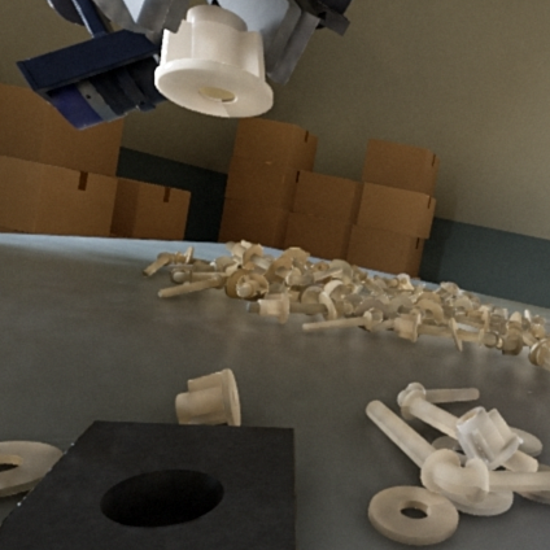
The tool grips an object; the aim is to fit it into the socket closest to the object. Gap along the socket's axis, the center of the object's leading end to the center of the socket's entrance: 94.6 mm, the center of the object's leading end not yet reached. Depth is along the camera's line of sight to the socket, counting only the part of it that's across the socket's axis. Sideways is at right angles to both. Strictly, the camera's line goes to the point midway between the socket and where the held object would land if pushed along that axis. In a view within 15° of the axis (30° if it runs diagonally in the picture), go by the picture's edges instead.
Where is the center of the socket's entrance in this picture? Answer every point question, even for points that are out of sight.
(165, 495)

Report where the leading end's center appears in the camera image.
(217, 95)

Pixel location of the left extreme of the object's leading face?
(155, 84)

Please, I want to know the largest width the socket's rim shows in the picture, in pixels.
125

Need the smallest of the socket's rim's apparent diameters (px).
56

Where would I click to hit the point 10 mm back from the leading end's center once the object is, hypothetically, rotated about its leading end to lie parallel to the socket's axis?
(224, 52)

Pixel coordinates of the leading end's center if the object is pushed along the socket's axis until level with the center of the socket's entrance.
(153, 481)

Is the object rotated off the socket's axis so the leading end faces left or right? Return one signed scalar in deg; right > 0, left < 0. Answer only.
+7.1

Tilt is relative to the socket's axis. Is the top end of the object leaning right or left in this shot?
Left.

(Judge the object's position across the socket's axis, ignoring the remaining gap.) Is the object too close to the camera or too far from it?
Too far

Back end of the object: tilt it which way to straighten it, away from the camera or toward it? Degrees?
Toward the camera, 15.2°

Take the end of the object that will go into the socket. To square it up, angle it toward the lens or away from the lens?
Away from the lens
